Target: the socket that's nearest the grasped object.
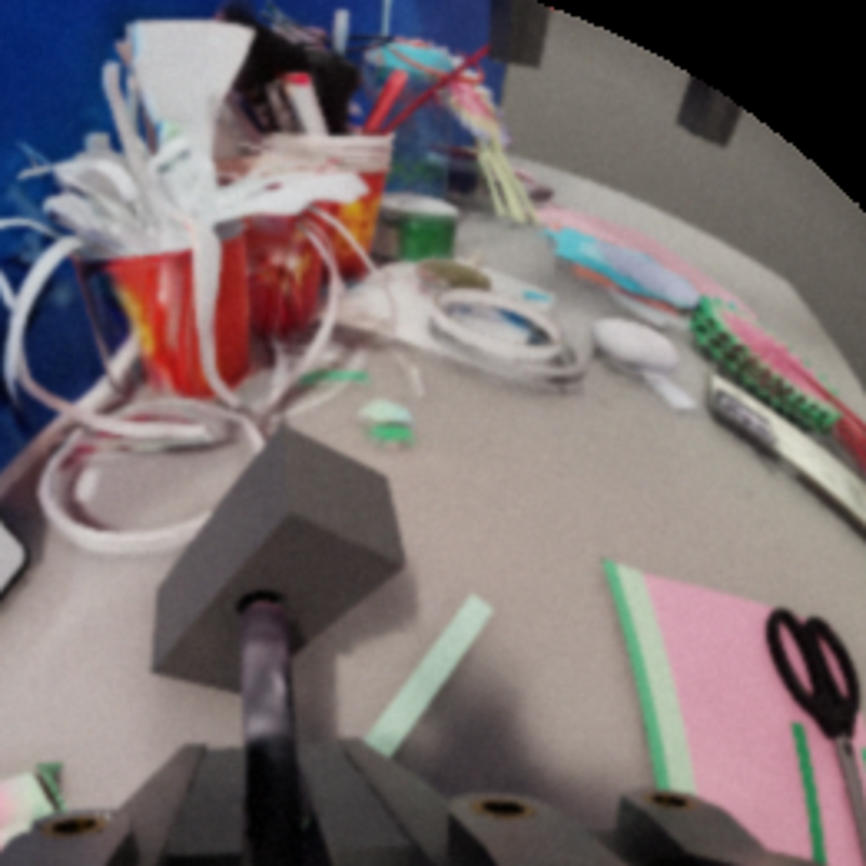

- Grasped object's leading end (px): (263, 611)
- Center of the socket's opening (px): (263, 607)
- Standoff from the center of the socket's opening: 1 mm
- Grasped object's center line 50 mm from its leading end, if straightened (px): (269, 820)
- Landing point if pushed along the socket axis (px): (263, 607)
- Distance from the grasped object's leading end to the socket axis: 0 mm
